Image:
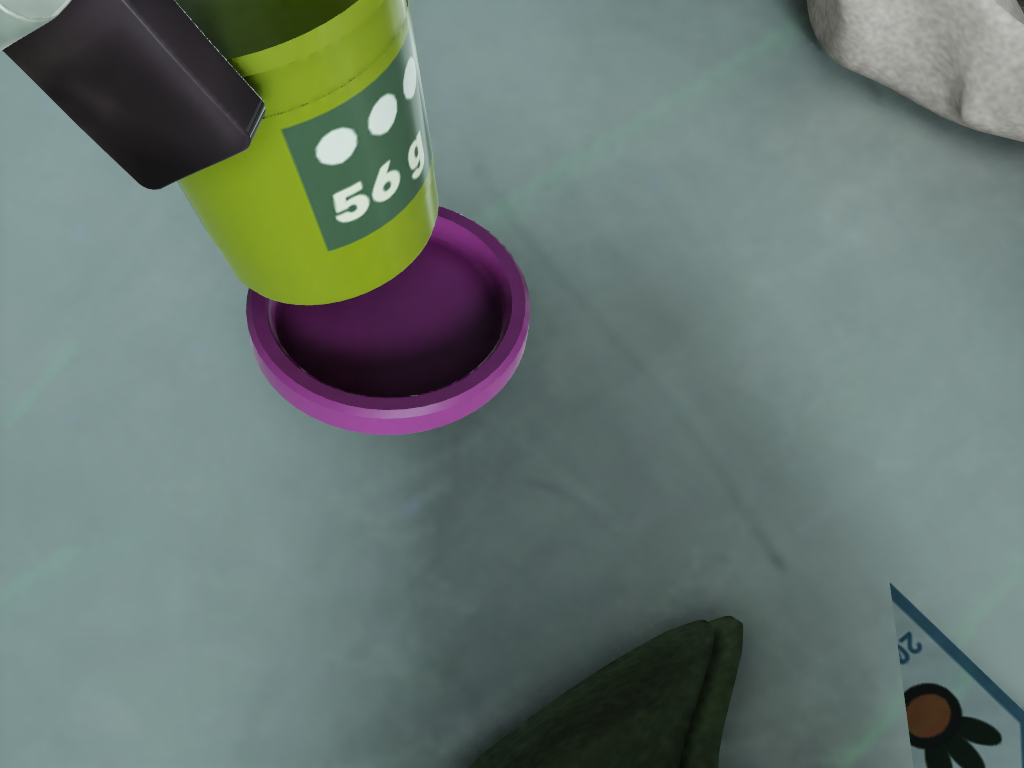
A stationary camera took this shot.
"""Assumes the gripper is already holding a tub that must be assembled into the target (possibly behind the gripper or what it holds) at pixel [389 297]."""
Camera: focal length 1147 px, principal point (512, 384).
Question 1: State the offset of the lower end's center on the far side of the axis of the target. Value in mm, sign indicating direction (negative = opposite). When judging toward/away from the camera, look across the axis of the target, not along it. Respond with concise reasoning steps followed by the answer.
Lower end at (333, 227), target at (389, 297)
Gap along the axis ≈ 12.4 mm
Pushed straight in, it lands at (337, 274)
Its miss has a component of 24.5 px away from the camera
Scale that way ≈ 4.33 px/mm
Offset = 24.5 / 4.33 = 5.7 mm
Answer: 5.7

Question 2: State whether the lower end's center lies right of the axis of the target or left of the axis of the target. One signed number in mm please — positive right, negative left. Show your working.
Lower end at (333, 227), target at (389, 297)
Gap along the axis ≈ 12.4 mm
Pushed straight in, it lands at (337, 274)
Its miss has a component of 51.5 px left
Scale that way ≈ 5.65 px/mm
Offset = 51.5 / 5.65 = 9.1 mm
Answer: -9.1

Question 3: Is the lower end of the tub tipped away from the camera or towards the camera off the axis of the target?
Towards
